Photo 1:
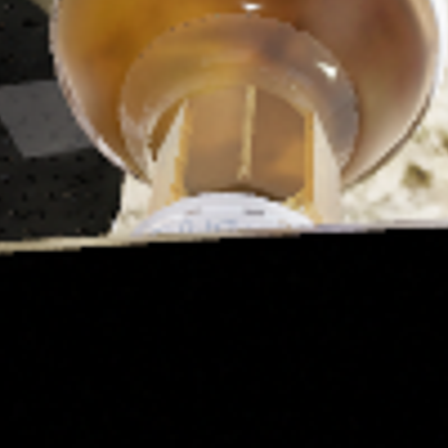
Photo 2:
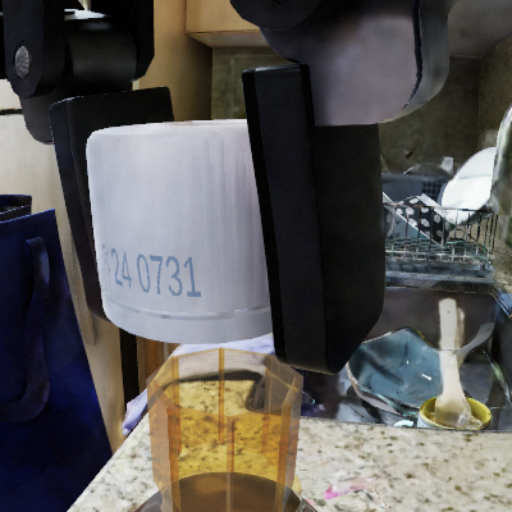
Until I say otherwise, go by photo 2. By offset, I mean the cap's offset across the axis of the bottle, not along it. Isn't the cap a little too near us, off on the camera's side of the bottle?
Yes
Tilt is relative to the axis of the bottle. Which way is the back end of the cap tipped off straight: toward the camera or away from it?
The back end is tipped toward the camera.
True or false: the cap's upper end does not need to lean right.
false
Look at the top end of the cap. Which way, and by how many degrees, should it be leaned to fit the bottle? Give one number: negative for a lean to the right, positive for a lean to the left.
-3°
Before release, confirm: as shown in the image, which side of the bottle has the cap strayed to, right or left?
Left
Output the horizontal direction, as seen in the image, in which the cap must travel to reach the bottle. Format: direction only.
right
